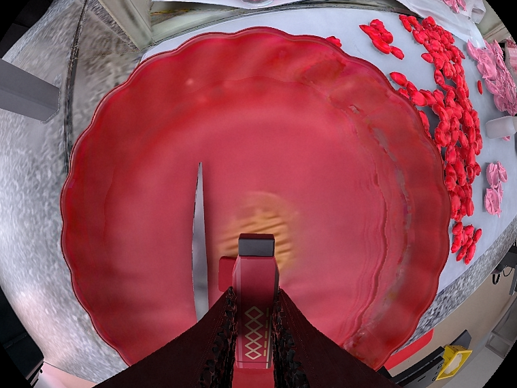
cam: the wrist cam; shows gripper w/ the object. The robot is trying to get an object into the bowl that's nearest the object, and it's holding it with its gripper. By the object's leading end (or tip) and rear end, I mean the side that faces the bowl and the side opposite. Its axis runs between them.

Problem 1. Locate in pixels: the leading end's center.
(255, 309)
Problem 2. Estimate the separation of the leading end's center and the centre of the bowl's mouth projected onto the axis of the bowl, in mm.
5.0 mm
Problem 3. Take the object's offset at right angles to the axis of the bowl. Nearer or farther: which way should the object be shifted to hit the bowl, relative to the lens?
Nearer
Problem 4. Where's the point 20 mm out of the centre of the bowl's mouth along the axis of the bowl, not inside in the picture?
(259, 297)
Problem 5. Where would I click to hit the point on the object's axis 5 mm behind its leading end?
(254, 315)
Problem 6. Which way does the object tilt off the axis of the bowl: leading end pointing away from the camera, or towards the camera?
towards
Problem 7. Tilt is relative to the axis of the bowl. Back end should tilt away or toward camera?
toward
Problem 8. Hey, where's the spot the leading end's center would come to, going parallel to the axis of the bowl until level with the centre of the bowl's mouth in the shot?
(255, 303)
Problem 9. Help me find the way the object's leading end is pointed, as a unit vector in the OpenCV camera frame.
[0.00, -0.10, 1.00]
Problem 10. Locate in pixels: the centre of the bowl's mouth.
(258, 275)
